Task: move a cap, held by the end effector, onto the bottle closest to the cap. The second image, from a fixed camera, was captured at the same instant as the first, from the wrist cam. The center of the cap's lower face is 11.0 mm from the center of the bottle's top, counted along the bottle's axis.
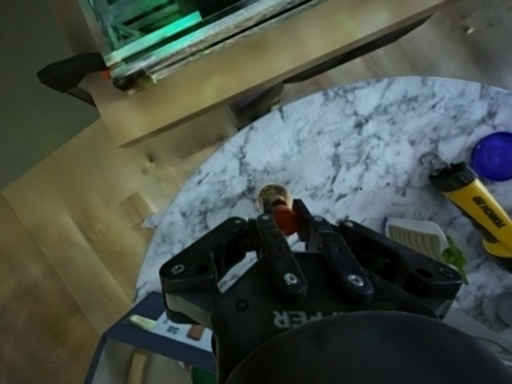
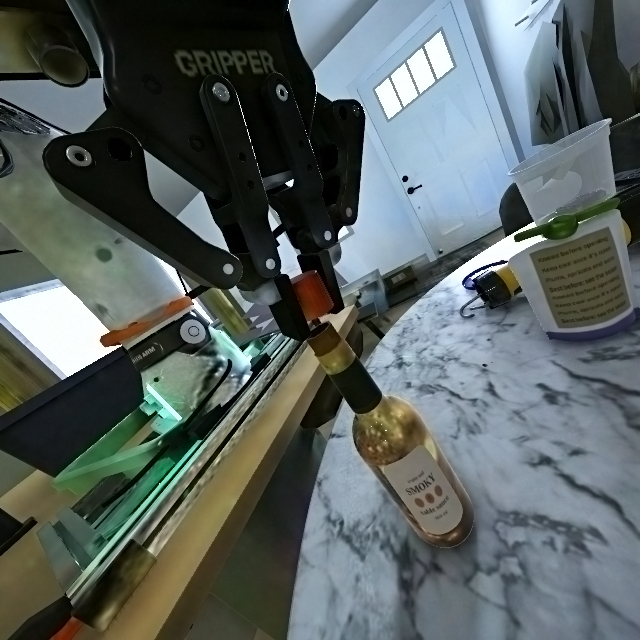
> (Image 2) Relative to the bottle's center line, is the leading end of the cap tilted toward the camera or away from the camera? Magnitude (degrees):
5 degrees away
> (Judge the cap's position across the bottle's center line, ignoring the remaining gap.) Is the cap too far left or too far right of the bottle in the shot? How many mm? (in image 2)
Right, 4.5 mm
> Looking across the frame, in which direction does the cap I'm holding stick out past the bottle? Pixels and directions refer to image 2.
To the right.
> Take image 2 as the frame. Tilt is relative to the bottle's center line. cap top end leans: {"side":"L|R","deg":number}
{"side":"R","deg":9}
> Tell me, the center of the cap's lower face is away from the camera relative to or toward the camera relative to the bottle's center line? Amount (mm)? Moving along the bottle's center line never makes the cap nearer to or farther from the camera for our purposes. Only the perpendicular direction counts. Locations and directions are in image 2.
4.0 mm toward
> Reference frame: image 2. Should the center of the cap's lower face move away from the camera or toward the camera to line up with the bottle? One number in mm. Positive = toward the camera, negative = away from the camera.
-4.0
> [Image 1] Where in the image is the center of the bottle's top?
[278, 208]
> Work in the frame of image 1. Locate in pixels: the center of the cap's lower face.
[281, 216]
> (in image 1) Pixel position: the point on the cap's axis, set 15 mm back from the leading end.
[284, 222]
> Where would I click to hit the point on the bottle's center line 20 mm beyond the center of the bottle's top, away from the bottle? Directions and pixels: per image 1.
[279, 212]
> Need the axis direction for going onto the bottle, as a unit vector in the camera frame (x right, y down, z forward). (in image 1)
[0.05, -0.05, 1.00]
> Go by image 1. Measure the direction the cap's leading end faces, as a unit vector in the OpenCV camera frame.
[-0.05, -0.20, 0.98]
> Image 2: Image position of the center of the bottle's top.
[317, 330]
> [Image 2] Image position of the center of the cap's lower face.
[314, 312]
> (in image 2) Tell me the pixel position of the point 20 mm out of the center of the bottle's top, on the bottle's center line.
[298, 302]
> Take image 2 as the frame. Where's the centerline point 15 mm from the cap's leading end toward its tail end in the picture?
[303, 288]
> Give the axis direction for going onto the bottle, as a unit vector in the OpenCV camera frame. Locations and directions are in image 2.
[0.54, 0.80, 0.26]
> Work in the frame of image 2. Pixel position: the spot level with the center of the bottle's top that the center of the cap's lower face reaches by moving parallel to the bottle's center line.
[324, 327]
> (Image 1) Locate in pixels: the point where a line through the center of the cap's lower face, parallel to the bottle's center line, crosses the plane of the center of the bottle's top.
[280, 214]
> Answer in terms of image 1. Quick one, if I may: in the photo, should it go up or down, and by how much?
Up, 5.7 mm
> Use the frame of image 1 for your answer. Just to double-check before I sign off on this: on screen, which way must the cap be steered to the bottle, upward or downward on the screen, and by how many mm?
Upward, 5.7 mm
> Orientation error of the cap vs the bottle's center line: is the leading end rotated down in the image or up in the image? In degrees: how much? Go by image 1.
9 degrees up
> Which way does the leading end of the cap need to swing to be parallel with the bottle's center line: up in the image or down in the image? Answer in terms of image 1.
down
